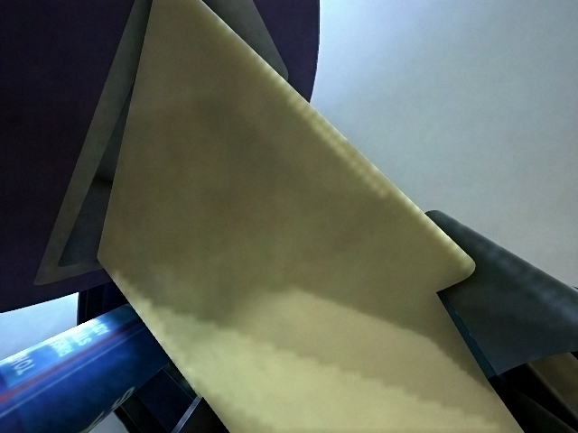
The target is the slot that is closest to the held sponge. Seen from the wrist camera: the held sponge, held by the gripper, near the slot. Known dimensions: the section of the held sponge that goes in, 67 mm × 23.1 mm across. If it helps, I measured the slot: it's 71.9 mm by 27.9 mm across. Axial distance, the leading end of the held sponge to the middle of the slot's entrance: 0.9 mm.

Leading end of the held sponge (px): (168, 171)
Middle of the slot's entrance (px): (166, 178)
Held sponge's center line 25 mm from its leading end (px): (227, 240)
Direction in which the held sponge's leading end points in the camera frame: [-0.68, -0.73, 0.10]
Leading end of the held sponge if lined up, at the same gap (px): (168, 180)
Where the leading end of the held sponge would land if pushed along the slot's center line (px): (166, 168)

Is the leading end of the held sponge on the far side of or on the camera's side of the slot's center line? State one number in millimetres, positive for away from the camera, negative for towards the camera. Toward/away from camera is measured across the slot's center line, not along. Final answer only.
-3.4

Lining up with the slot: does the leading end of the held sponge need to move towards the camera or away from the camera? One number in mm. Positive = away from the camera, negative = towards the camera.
3.4

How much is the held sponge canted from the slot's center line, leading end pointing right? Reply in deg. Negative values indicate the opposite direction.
-3

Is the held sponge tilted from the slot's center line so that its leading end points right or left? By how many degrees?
3 degrees left

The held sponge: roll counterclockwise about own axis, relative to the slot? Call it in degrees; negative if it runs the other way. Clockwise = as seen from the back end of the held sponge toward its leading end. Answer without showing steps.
8

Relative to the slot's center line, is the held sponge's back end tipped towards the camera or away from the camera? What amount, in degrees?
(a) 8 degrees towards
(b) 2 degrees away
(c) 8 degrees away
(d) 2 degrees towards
b

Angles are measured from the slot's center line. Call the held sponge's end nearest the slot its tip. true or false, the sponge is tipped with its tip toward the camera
true
